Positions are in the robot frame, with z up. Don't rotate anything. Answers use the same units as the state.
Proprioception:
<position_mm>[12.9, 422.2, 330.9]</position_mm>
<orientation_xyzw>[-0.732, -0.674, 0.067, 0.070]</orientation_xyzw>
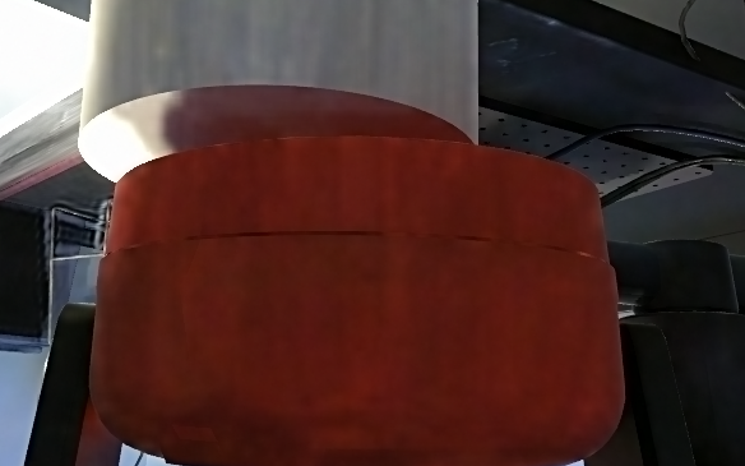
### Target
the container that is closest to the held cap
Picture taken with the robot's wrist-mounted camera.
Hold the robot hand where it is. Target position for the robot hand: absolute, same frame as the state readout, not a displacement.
[12.9, 422.2, 330.9]
